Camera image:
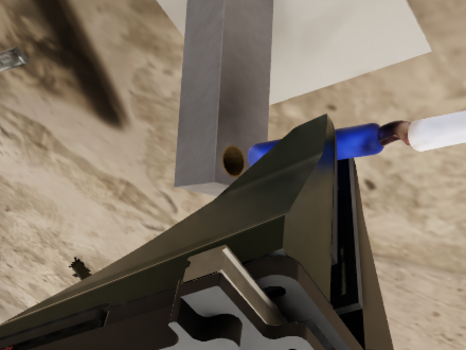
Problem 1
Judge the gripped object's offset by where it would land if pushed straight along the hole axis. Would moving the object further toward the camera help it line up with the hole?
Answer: No

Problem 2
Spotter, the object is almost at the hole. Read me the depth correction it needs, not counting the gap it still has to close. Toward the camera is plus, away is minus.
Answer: -3 mm

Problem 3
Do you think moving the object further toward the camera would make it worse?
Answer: Yes
